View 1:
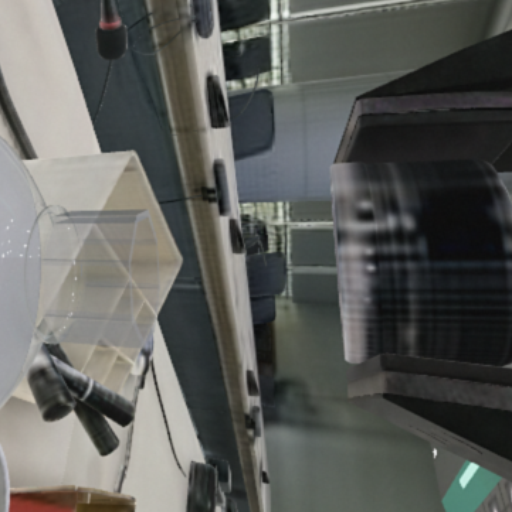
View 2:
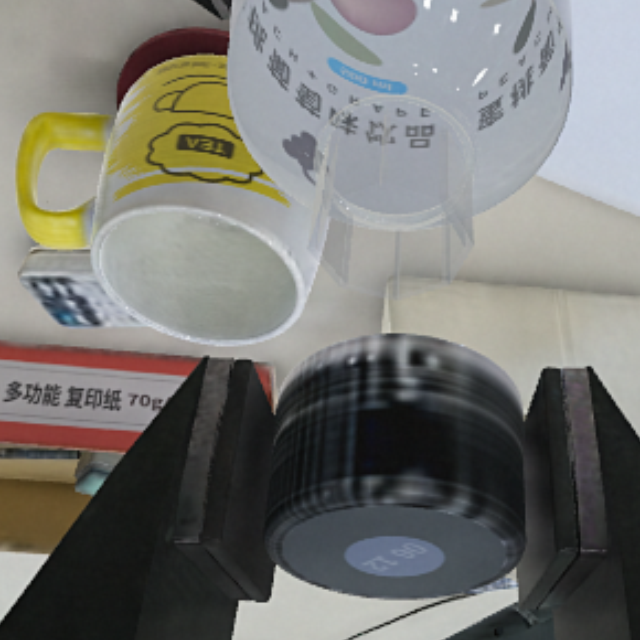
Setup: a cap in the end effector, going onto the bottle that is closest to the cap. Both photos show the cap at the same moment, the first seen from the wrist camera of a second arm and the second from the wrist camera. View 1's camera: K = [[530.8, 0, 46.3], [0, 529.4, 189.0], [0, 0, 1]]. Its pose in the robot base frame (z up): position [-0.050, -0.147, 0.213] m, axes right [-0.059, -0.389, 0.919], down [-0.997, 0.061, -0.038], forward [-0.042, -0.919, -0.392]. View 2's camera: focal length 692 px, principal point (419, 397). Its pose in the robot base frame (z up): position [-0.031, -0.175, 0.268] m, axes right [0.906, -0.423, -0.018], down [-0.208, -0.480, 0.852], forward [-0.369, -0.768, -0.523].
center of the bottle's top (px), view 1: (146, 276)
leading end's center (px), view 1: (337, 261)
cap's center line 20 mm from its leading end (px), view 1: (492, 260)
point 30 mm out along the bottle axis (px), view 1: (323, 280)
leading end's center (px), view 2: (399, 412)
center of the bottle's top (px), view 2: (390, 247)
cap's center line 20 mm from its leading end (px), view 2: (394, 555)
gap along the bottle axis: 32.0 mm
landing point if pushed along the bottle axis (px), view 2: (406, 234)
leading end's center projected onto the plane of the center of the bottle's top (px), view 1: (143, 258)
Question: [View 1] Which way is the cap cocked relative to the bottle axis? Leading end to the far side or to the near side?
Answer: far side
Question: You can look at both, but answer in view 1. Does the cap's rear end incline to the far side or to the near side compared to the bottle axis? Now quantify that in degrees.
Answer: near side, 5°
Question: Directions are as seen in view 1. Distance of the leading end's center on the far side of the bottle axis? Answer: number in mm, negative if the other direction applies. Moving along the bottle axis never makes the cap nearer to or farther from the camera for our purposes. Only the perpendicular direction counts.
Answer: -2.2
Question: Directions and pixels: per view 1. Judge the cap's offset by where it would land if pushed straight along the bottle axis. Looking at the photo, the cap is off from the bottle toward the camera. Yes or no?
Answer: Yes
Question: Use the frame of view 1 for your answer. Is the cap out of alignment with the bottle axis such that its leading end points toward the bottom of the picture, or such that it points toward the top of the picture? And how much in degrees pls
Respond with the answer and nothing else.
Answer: down, 1°
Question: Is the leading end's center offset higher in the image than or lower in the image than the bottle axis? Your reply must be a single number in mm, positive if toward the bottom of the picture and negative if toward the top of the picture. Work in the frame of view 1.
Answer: -3.3
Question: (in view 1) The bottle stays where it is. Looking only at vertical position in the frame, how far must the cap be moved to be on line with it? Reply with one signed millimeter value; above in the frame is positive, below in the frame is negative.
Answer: -3.3 mm
